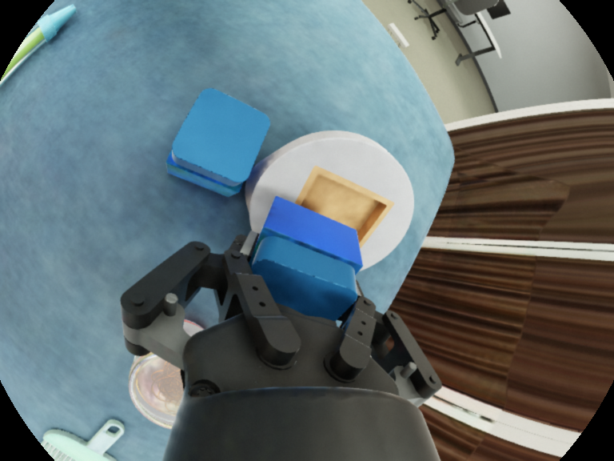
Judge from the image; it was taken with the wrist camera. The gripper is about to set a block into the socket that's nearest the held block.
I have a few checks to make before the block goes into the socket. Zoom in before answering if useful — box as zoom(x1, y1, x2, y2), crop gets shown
zoom(190, 90, 440, 340)
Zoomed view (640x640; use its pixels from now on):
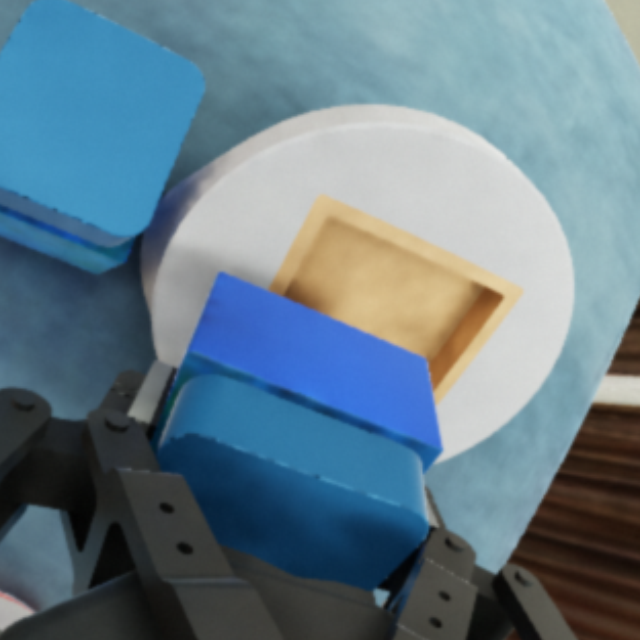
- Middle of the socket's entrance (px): [371, 337]
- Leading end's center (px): [281, 397]
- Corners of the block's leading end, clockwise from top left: [218, 269], [428, 359], [330, 495], [153, 430]
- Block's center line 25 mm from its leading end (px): [273, 457]
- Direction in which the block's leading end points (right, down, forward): [0.06, -0.57, 0.82]
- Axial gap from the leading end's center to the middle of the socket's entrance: 2.1 cm
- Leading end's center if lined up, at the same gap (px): [380, 378]
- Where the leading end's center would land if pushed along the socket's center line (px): [280, 355]
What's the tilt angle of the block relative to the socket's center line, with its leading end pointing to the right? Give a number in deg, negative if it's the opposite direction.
+5
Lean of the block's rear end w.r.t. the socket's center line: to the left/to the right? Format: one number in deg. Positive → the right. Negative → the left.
-5
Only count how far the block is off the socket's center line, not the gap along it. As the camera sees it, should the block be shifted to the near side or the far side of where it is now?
the near side
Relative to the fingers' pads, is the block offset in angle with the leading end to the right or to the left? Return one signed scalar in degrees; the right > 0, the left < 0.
0
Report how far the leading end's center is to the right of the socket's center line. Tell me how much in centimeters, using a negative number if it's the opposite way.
-2.9
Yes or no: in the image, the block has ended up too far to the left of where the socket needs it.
Yes
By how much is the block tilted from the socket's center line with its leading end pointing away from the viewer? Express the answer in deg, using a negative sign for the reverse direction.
+4
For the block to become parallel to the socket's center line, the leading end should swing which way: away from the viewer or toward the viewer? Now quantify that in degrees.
4 deg toward
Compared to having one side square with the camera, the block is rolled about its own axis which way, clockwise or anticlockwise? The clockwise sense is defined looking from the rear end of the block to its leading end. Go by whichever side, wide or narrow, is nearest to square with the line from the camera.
Clockwise
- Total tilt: 7 deg
